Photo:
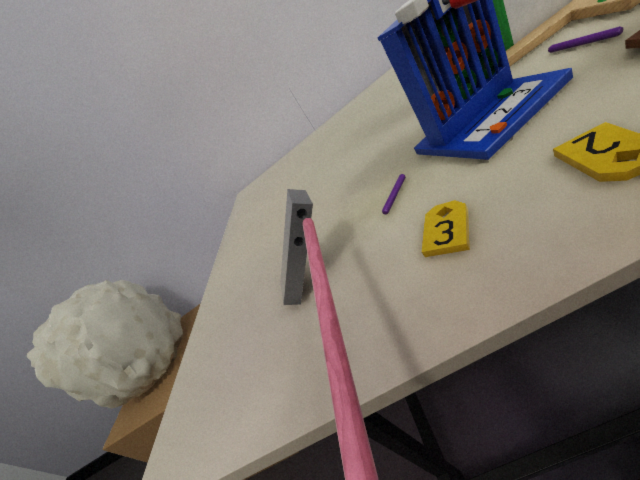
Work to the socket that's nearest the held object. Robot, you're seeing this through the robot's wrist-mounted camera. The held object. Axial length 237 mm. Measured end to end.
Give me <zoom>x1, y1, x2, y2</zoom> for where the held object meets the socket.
<zoom>250, 170, 350, 270</zoom>
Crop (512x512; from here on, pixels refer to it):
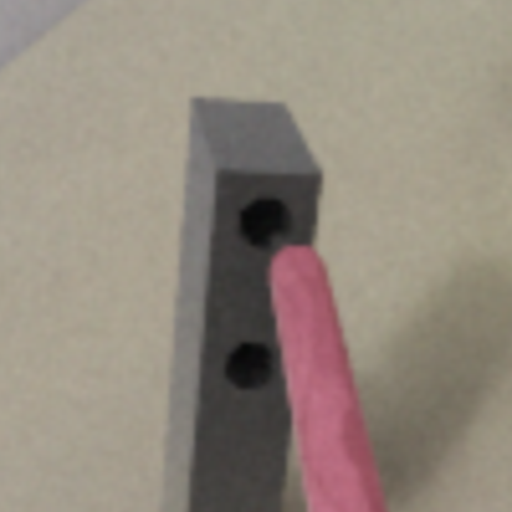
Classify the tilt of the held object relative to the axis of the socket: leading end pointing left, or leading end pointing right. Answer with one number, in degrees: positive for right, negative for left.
5
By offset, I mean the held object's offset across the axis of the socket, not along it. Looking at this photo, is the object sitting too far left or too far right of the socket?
It's sitting too far right.
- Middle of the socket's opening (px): [265, 223]
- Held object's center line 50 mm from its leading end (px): [324, 402]
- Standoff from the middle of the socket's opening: 14.3 mm
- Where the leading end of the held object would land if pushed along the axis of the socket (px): [280, 221]
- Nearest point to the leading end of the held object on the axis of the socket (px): [278, 255]
